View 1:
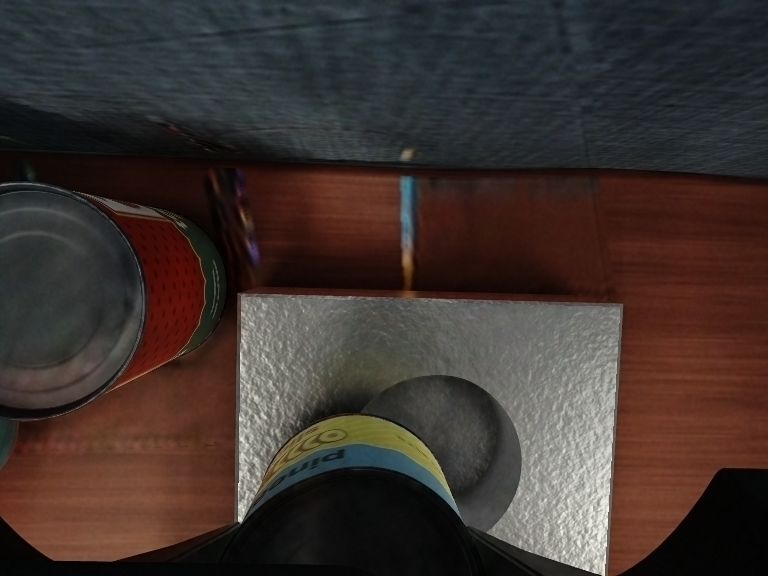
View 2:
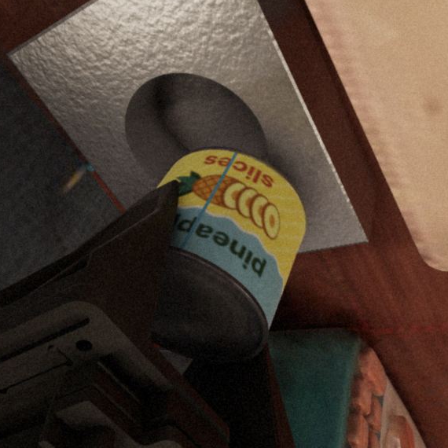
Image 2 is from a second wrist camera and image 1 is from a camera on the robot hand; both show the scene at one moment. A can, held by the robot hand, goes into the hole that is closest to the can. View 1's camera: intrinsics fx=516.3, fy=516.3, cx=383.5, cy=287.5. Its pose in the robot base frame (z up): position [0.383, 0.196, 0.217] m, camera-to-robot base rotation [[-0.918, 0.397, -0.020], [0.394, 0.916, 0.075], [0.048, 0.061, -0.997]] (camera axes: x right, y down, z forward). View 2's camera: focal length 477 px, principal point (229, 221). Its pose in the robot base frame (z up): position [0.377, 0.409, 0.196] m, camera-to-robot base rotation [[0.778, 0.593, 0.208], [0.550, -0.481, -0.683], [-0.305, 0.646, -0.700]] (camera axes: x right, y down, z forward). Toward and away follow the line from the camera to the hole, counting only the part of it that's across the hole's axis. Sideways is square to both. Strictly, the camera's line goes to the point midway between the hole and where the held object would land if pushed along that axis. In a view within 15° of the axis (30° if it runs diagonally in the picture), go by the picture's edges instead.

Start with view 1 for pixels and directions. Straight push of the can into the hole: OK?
No. Tilt the can's back end 3° away from the viewer, pivoting on its leading end. Shift the can 29 mm to the right and 5 mm toward the viewer. Then slide it straight in.
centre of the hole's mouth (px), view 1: (432, 463)
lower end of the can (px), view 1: (355, 508)
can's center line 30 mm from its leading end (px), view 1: (352, 555)
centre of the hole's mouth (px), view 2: (194, 145)
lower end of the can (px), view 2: (233, 208)
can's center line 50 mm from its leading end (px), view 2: (187, 298)
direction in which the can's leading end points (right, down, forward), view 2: [0.34, -0.67, 0.66]
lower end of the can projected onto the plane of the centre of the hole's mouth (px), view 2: (242, 189)
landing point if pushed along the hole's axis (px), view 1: (355, 490)
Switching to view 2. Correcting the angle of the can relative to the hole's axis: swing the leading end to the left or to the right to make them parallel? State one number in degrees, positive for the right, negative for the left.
-1
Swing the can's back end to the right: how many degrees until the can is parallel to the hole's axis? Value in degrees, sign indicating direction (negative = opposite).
1
